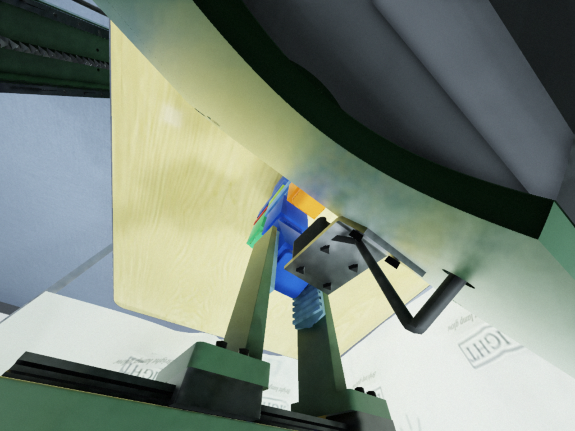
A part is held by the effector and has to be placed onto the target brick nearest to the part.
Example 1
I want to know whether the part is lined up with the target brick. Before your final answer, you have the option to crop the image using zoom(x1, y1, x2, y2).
zoom(190, 170, 330, 310)
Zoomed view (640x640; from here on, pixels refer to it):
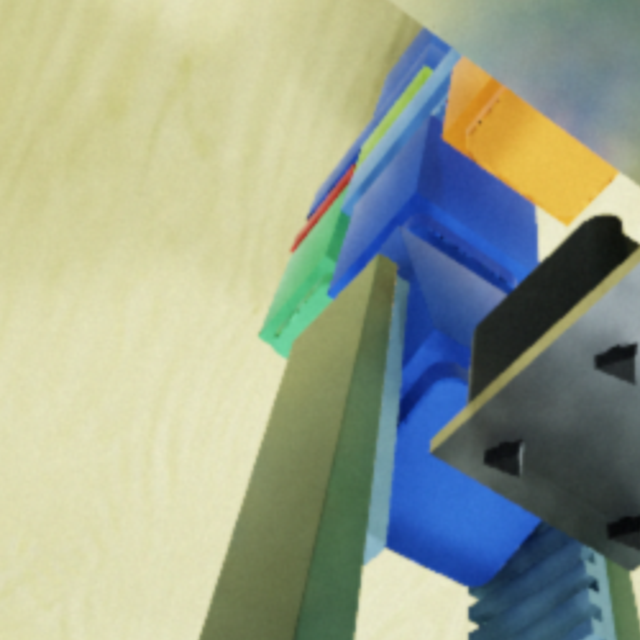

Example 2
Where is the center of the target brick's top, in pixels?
x=430, y=300

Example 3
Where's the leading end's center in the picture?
x=417, y=337

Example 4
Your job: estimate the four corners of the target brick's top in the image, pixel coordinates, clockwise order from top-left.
x=416, y=218, x=524, y=293, x=442, y=374, x=337, y=307

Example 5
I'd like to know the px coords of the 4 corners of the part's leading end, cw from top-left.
x=398, y=223, x=536, y=312, x=434, y=440, x=293, y=363

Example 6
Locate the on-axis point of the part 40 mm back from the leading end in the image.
x=458, y=474

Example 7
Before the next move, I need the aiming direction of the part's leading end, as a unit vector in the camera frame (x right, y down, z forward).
[-0.18, -0.34, 0.92]

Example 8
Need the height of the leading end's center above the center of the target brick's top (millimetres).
17.4 mm

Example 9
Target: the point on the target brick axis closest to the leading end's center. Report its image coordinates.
x=422, y=355

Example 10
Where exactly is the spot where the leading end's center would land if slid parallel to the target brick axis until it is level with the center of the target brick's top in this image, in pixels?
x=425, y=283

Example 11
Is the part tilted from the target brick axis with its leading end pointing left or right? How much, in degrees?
Left, 12°

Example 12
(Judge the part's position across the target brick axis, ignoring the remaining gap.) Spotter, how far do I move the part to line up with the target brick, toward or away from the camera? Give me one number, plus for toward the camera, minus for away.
-3.9 mm

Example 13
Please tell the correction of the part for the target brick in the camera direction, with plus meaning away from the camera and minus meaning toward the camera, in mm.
+3.9 mm

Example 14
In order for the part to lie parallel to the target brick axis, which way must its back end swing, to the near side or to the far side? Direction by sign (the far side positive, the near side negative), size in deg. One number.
11

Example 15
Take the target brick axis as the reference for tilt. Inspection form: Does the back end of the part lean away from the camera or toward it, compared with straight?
The back end leans 11° toward the camera.

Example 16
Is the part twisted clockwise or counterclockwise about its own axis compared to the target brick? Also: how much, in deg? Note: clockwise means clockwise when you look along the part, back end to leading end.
0°
